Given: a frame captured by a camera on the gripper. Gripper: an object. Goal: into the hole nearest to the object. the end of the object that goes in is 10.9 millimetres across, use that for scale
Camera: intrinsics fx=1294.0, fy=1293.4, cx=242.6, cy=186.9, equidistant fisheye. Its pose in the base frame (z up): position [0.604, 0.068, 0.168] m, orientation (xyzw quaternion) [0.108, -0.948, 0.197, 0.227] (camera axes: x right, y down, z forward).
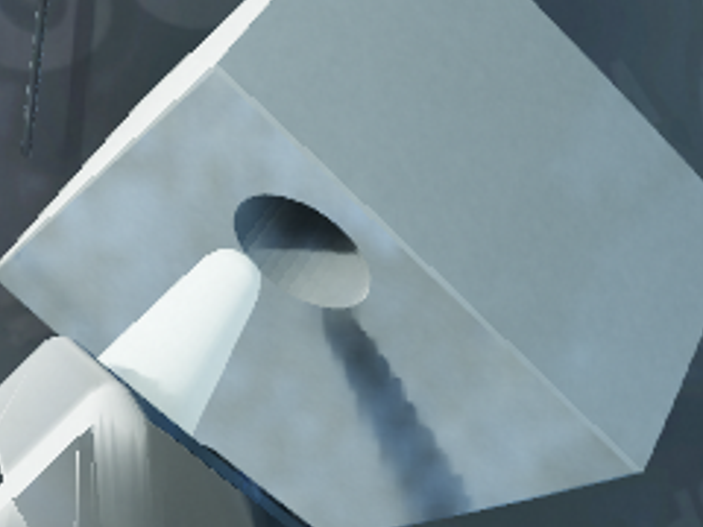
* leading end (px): (241, 262)
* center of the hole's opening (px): (300, 253)
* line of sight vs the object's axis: 58.6°
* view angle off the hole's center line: 57.1°
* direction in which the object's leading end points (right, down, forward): [0.50, -0.66, 0.56]
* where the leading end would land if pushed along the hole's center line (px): (279, 211)
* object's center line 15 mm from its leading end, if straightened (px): (159, 373)
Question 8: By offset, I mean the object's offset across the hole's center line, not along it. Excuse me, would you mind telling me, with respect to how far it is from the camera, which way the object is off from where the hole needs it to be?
Too near the camera
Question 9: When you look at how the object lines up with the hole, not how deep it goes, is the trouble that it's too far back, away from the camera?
No
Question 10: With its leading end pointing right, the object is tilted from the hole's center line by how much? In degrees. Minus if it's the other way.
-0.6
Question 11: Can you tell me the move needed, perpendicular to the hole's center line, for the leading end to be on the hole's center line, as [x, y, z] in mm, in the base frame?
[-4.5, 2.4, -2.9]
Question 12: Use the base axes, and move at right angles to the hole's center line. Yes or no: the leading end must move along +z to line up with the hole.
no
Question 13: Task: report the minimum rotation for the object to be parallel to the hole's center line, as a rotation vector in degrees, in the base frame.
[0, 0, 0]
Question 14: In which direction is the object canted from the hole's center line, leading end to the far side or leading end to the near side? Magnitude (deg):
far side, 0.3°
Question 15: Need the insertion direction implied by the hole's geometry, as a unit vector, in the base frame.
[-0.47, -0.88, 0.00]
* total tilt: 0.7°
